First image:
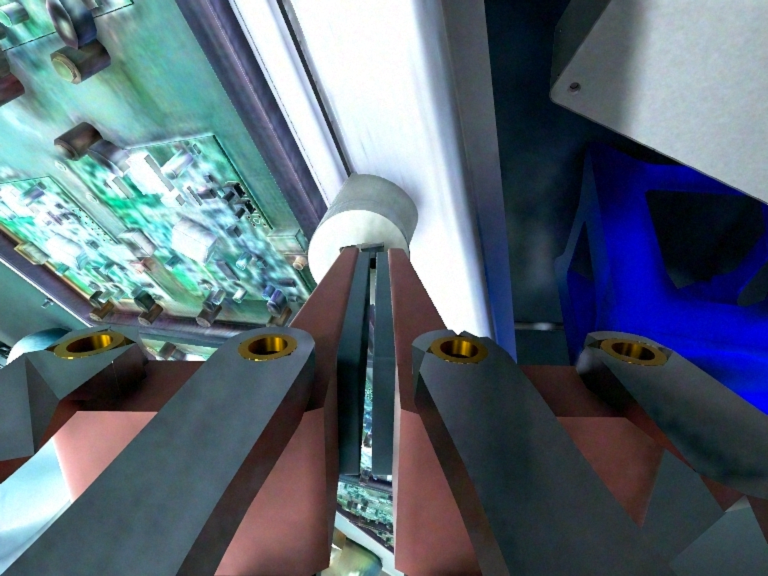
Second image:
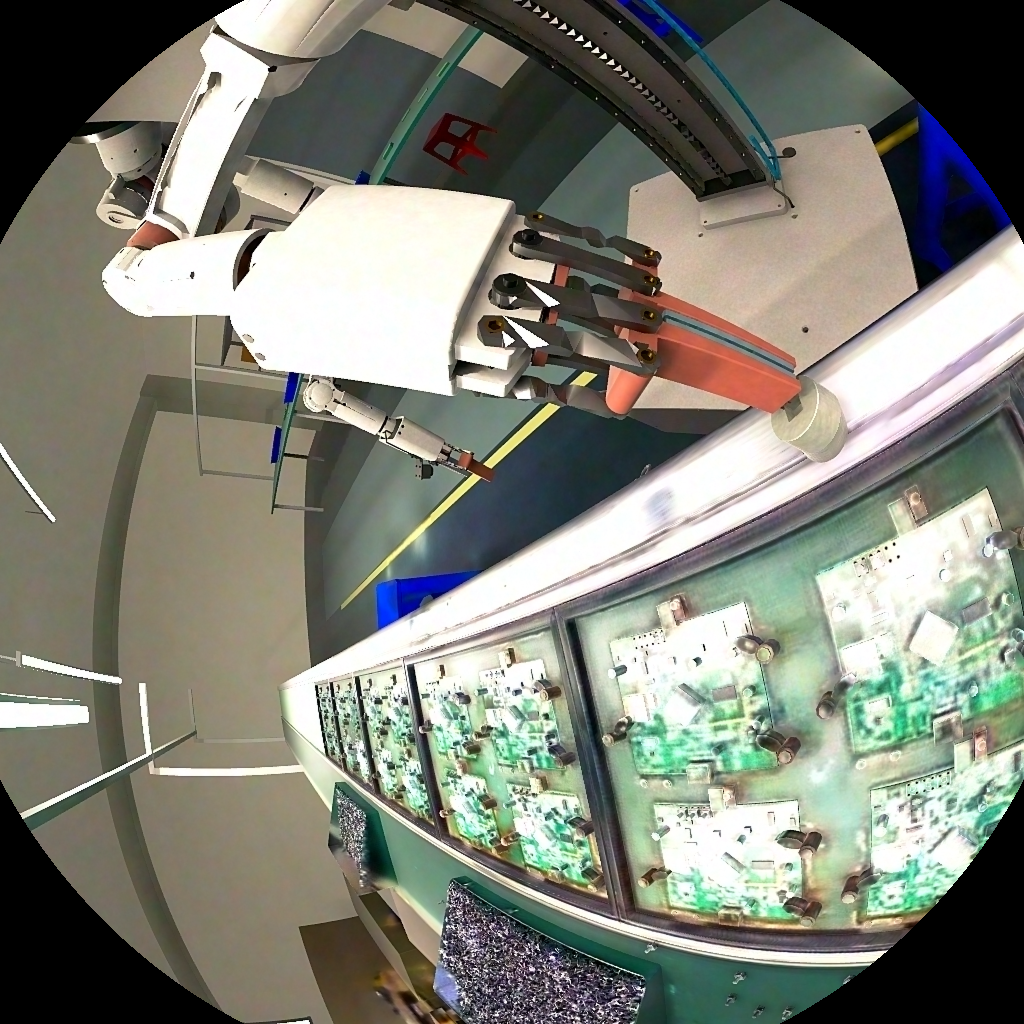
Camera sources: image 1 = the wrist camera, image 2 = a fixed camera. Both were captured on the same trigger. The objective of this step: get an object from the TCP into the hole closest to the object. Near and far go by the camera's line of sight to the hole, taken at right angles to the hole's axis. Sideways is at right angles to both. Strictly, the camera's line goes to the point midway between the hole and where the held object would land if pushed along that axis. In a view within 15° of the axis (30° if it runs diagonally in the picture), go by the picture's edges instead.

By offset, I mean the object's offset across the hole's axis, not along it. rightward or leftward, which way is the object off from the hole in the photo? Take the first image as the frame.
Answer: rightward

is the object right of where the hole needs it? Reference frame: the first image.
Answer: yes

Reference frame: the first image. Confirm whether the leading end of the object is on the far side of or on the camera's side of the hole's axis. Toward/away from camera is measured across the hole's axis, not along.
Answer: Camera's side

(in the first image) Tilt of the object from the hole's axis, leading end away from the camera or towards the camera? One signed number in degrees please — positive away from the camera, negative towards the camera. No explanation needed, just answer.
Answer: 2

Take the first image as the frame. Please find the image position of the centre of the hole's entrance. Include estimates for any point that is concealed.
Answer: (359, 260)

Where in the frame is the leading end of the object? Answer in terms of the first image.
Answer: (374, 252)

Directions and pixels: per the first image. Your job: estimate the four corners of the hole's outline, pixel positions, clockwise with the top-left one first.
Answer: (338, 247), (373, 241), (379, 272), (345, 277)

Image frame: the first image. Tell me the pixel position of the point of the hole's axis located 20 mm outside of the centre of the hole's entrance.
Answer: (355, 286)

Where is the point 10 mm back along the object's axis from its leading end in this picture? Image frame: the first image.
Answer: (373, 262)

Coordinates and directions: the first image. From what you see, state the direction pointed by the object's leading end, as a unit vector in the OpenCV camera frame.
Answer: [-0.01, -0.36, 0.93]

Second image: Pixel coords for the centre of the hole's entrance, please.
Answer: (793, 407)

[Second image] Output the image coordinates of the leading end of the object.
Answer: (785, 401)

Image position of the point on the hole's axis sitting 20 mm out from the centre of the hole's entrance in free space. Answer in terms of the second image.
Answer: (759, 388)

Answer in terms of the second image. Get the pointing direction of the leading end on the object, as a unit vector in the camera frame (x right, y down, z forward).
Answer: [0.97, 0.25, 0.06]

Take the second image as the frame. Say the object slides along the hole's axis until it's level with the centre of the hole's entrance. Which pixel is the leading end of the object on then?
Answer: (787, 402)

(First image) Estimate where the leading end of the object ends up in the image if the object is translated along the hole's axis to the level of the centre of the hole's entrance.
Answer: (374, 251)

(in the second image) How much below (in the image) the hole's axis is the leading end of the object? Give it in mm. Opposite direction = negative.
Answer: -0.8
